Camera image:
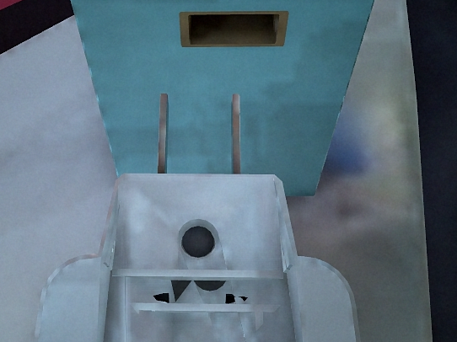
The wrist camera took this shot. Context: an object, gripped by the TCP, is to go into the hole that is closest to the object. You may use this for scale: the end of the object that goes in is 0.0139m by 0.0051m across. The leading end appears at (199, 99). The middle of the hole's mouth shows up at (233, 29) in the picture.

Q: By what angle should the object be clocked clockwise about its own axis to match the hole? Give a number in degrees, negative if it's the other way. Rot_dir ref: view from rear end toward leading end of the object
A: -1
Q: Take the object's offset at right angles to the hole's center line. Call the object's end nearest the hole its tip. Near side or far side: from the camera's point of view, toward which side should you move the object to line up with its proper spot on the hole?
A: Near side
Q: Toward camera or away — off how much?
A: 5.2 mm away from the camera.
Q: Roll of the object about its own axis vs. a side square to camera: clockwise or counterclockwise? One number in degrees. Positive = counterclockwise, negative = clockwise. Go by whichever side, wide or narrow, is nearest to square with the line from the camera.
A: 0
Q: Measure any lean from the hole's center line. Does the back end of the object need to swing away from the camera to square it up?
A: No
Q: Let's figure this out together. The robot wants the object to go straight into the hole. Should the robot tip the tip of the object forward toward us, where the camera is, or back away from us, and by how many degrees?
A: Back away from us, 12 degrees.
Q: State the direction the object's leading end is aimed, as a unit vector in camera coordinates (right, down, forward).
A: [0.02, -0.94, 0.33]
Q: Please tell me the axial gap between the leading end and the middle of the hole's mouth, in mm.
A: 11.9 mm
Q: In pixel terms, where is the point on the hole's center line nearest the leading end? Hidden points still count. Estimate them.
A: (234, 79)
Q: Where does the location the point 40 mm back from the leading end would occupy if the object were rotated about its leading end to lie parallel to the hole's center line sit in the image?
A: (196, 318)
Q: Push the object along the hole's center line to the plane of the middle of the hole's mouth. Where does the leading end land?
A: (200, 50)
